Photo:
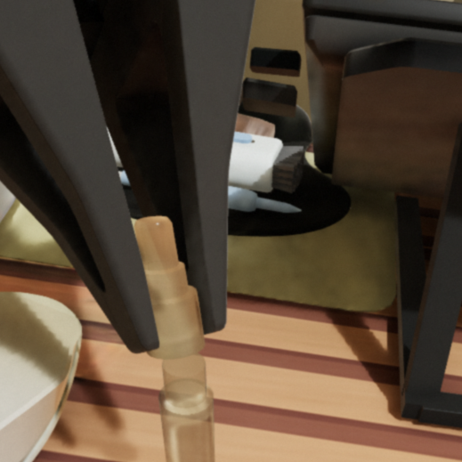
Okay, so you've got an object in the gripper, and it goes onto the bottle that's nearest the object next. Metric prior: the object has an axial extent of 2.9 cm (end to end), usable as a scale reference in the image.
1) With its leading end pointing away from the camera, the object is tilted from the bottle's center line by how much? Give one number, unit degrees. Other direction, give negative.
-15
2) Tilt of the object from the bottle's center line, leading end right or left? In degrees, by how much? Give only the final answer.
6° right
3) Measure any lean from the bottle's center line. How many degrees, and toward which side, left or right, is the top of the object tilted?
6 degrees, left
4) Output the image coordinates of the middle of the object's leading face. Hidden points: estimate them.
(175, 347)
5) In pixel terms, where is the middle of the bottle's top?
(183, 363)
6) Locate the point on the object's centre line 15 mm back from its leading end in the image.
(164, 285)
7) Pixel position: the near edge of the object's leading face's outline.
(175, 359)
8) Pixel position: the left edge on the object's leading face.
(146, 350)
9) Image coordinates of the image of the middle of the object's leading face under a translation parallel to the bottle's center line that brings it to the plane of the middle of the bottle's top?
(177, 361)
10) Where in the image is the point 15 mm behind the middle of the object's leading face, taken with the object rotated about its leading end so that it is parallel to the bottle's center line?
(171, 292)
